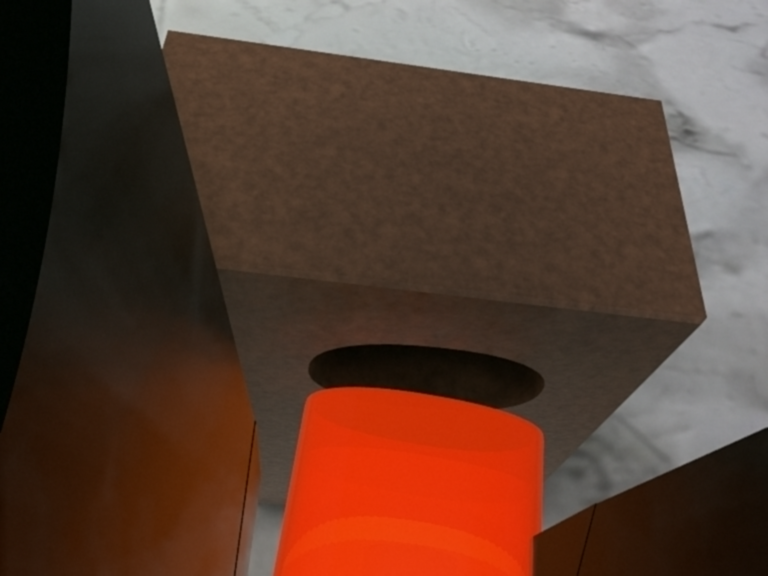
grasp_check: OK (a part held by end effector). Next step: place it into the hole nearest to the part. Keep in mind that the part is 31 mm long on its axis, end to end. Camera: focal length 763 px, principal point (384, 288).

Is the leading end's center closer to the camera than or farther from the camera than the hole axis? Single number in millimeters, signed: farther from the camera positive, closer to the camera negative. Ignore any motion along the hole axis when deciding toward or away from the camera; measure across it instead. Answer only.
-3.1

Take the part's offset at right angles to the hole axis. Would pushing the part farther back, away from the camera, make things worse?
No

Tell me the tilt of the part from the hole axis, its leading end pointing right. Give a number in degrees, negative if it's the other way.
5

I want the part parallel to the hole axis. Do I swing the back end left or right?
Right

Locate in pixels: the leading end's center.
(424, 421)

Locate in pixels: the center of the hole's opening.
(426, 379)

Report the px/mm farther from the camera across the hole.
3.8

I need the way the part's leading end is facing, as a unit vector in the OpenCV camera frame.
[0.13, -0.84, 0.53]

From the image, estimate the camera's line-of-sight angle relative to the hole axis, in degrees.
64 deg

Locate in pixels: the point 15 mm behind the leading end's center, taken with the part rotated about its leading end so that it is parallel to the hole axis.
(421, 563)

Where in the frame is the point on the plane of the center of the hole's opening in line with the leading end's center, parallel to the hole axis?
(425, 368)
